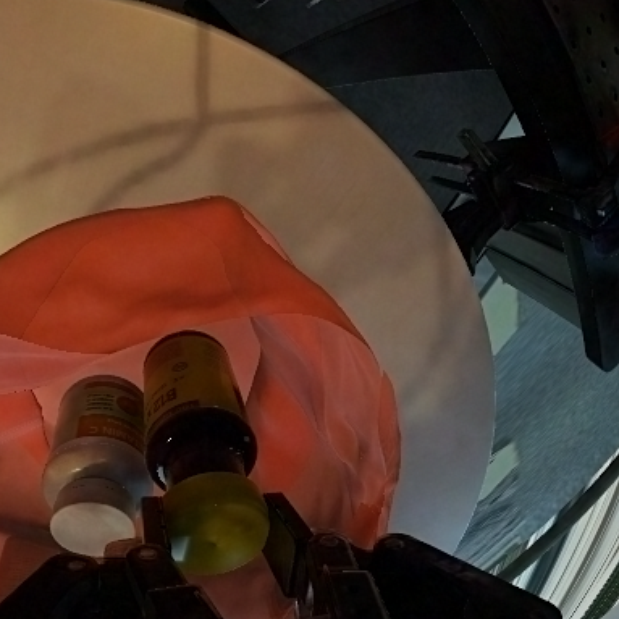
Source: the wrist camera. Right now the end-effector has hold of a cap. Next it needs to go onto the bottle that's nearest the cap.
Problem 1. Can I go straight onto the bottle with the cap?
No. Swing the cap's rear end 3° left, pivoting on its leading end. Move the cap 7.2 mm farther from the camera. Then push it straight on.
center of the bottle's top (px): [208, 500]
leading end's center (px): [209, 512]
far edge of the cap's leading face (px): [214, 546]
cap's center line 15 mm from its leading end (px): [216, 544]
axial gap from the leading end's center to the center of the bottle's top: 13.0 mm
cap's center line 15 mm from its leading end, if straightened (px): [213, 544]
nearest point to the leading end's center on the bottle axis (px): [212, 525]
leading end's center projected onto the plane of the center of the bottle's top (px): [205, 488]
